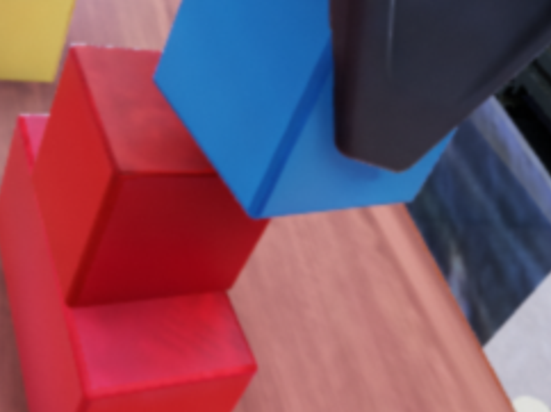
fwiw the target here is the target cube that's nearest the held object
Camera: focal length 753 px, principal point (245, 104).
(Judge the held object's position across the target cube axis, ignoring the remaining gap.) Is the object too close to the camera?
Yes.

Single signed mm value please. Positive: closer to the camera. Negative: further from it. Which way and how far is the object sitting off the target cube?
7.6

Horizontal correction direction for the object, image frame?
left

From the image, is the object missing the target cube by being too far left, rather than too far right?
No

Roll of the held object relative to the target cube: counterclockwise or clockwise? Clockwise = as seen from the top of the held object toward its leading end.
Counterclockwise

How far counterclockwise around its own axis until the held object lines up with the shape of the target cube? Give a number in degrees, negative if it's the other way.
-6

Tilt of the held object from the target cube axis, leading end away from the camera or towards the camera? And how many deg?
5 degrees towards

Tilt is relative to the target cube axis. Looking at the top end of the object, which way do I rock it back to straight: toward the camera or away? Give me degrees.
Toward the camera, 5°

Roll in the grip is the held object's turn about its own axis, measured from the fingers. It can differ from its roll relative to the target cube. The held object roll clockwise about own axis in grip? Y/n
No
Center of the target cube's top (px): (183, 105)
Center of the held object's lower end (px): (279, 141)
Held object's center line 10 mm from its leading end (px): (307, 82)
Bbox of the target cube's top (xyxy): [67, 40, 305, 175]
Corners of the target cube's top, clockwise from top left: (67, 40), (235, 54), (305, 173), (114, 175)
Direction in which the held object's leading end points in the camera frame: [-0.35, 0.81, 0.47]
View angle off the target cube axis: 55 degrees
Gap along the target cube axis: 6.6 mm
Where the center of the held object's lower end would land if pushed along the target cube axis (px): (262, 174)
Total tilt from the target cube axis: 5 degrees
